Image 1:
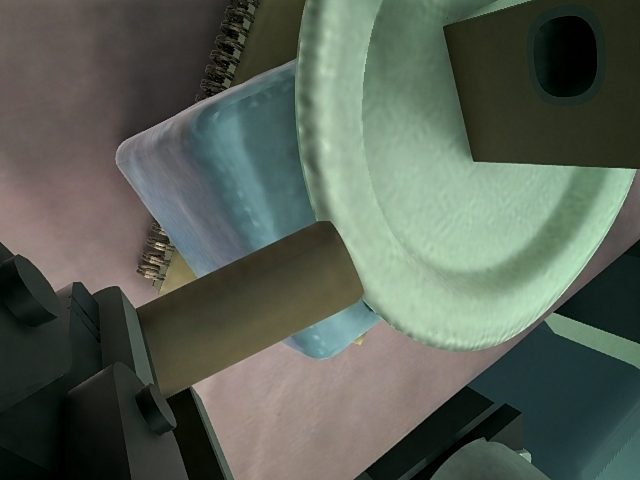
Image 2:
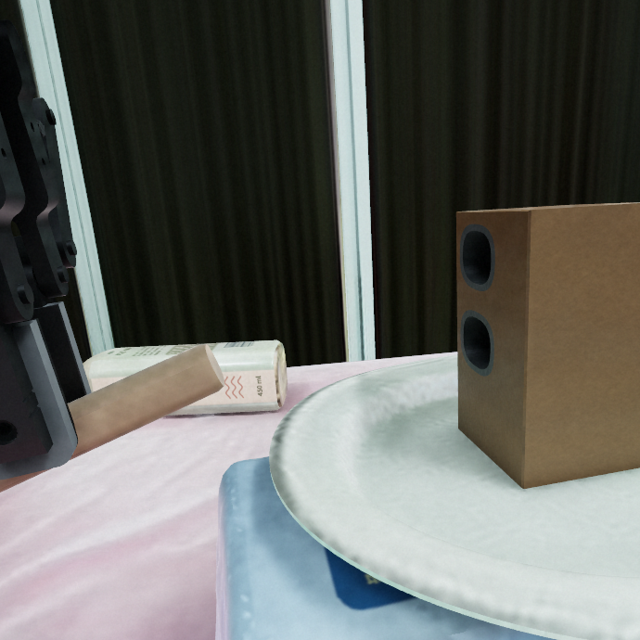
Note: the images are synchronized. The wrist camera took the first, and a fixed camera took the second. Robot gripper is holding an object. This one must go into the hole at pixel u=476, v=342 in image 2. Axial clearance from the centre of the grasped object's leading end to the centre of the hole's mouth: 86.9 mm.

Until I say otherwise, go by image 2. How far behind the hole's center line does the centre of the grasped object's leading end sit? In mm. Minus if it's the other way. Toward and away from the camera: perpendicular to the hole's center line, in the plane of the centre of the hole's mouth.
-11
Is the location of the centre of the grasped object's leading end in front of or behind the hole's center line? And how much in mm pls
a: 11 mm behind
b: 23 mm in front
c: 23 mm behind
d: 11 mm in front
d
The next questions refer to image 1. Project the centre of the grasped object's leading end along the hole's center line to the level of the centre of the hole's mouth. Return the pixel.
(587,92)
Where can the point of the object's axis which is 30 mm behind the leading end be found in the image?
(208,325)
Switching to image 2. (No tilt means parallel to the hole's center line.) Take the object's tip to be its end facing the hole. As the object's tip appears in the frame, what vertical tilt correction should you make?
Tip tilted down
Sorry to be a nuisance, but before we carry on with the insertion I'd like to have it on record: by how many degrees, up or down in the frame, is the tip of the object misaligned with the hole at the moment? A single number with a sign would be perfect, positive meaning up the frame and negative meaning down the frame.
+18°
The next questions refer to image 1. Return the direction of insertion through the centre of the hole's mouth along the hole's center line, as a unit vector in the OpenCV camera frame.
[0.78, -0.50, 0.37]
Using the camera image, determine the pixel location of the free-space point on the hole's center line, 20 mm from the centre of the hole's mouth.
(519,85)
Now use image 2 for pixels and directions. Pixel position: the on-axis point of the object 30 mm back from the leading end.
(116,409)
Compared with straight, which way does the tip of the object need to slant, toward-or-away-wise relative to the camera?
Away from the camera
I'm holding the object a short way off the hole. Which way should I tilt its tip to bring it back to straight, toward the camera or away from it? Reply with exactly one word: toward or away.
away
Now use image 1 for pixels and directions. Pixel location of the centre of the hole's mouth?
(563,58)
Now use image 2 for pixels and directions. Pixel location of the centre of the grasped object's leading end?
(215,364)
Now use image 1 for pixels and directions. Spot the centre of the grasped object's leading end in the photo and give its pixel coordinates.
(346,257)
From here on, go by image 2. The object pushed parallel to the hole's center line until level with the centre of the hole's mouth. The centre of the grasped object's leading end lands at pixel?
(489,333)
